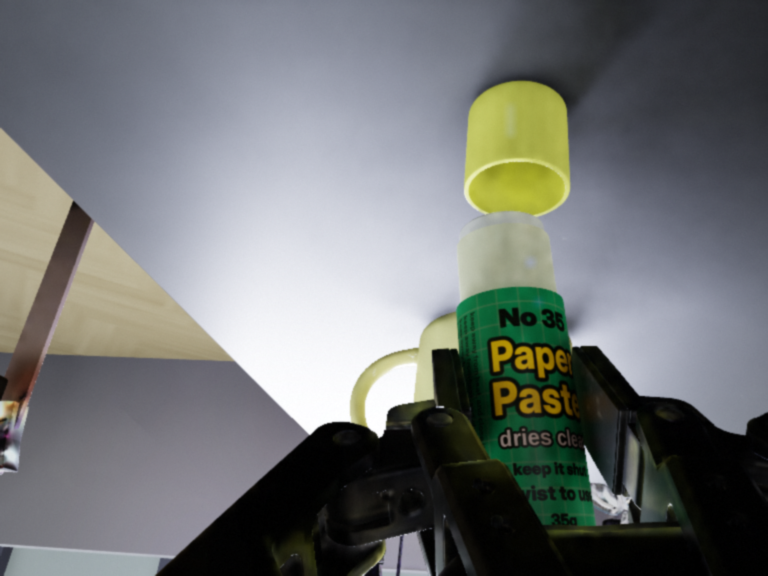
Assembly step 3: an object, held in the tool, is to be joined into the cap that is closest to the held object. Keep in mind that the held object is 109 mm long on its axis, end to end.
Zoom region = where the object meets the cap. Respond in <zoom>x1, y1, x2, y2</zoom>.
<zoom>328, 70, 768, 510</zoom>
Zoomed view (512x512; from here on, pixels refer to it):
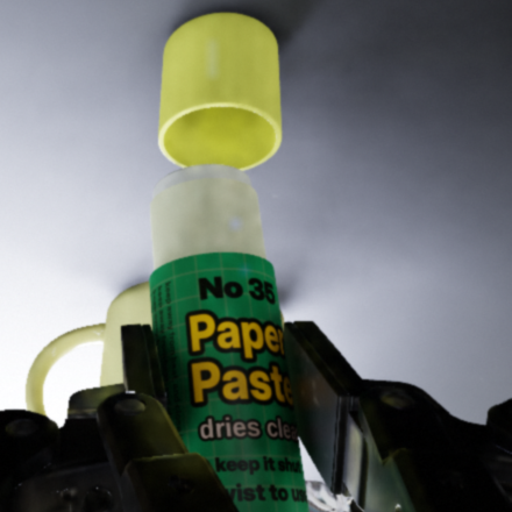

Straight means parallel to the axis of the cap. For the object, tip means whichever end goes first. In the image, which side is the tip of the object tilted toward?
Left

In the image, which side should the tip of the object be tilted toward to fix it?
Right

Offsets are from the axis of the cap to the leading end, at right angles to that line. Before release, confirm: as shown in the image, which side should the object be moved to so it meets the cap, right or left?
Right

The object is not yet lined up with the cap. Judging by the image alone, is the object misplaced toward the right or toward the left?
Toward the left

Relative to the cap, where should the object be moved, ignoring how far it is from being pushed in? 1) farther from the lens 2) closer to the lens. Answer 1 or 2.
2

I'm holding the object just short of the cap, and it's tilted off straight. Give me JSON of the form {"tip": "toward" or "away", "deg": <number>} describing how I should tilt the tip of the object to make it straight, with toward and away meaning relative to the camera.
{"tip": "away", "deg": 3.7}

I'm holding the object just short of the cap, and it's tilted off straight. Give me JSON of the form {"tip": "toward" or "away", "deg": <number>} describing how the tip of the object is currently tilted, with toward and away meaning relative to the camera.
{"tip": "toward", "deg": 3.7}
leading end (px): x=201, y=187
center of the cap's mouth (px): x=218, y=141
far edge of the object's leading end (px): x=201, y=208
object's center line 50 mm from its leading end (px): x=221, y=379
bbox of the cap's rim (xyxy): [163, 106, 276, 171]
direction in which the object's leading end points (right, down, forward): [-0.02, -0.92, 0.40]
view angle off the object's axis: 61.9°
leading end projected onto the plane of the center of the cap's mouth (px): x=201, y=157
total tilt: 7.3°
